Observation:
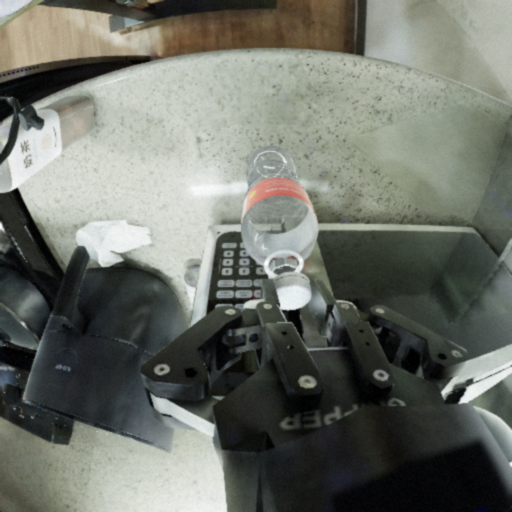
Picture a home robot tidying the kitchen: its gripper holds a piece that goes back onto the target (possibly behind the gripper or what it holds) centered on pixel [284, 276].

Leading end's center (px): (289, 285)
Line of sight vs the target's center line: 47 degrees
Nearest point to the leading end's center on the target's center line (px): (285, 283)
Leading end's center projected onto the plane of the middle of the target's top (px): (288, 278)

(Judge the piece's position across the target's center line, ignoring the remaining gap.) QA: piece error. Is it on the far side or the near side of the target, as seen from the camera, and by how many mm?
Far side, 3 mm

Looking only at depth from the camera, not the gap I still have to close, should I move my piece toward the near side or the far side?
Toward the near side.
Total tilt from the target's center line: 1 degree
